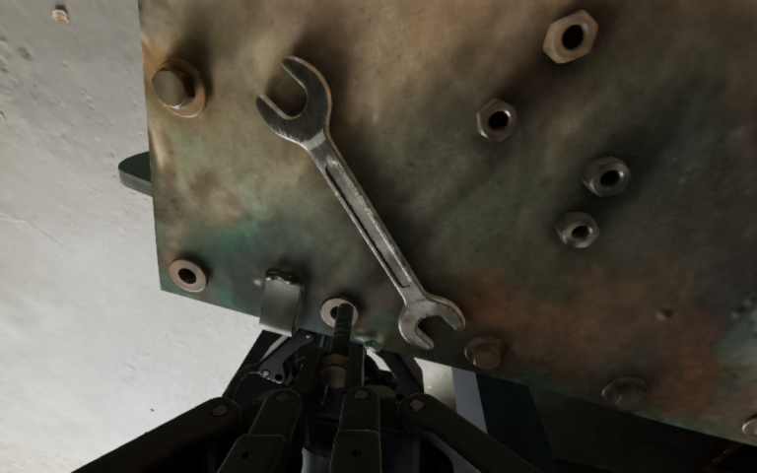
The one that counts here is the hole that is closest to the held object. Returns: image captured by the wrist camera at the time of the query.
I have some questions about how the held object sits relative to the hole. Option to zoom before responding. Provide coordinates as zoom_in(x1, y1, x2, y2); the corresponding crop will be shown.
zoom_in(300, 260, 400, 360)
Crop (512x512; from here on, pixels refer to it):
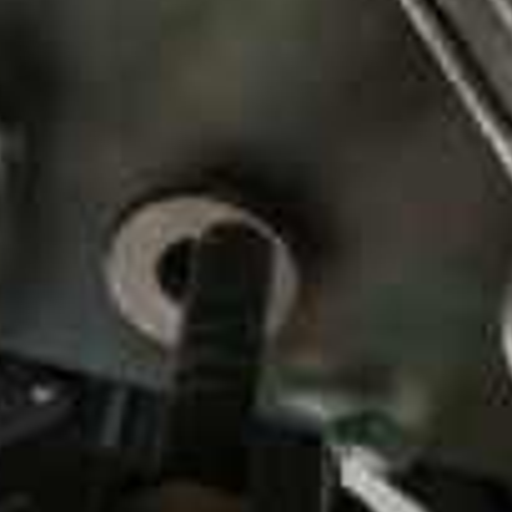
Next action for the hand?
Tilt the held object's tail end 5.4 deg left, pivoting on its leading end. Move the held object 2.6 mm left and 7.7 mm to the far side. Then push it straight in.
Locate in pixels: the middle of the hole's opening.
[203, 276]
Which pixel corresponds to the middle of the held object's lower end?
[236, 248]
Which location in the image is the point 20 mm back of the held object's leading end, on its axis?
[215, 378]
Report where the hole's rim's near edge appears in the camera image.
[214, 239]
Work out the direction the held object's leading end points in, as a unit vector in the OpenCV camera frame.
[0.02, -0.46, 0.89]
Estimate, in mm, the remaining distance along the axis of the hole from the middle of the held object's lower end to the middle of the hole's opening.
2.7 mm
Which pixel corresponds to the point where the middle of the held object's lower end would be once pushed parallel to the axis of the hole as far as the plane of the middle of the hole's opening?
[240, 233]
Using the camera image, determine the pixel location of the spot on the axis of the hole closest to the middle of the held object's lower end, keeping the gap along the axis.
[198, 292]
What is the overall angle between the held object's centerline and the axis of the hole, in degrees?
5.4
